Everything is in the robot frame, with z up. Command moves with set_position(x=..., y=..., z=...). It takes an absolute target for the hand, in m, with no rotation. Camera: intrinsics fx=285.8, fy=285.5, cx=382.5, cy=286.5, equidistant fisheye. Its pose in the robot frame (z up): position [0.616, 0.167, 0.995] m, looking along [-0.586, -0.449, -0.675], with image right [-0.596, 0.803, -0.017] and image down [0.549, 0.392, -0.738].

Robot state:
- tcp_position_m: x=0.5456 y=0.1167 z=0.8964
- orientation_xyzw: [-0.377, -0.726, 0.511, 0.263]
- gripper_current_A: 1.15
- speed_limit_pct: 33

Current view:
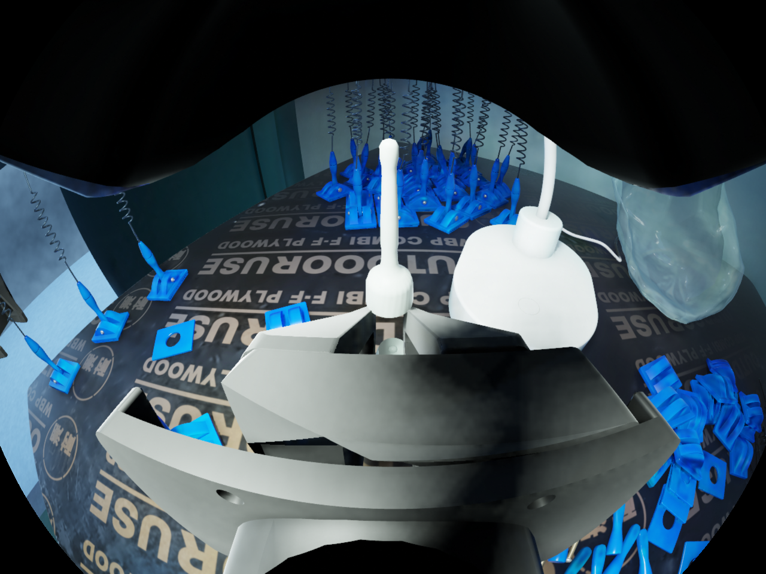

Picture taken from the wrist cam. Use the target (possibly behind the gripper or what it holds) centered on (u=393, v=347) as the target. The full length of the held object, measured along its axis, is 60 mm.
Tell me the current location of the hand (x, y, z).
x=0.5456 y=0.1167 z=0.8964

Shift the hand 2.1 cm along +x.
set_position(x=0.5666, y=0.1167, z=0.8964)

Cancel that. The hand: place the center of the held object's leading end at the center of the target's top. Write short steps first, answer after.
Now at x=0.5456 y=0.1167 z=0.8964
Move by x=0.0007 y=0.0025 z=-0.0280
x: 0.5456 + 0.0007 = 0.5463
y: 0.1167 + 0.0025 = 0.1192
z: 0.8964 - 0.0280 = 0.8684
Answer: set_position(x=0.5463, y=0.1192, z=0.8684)
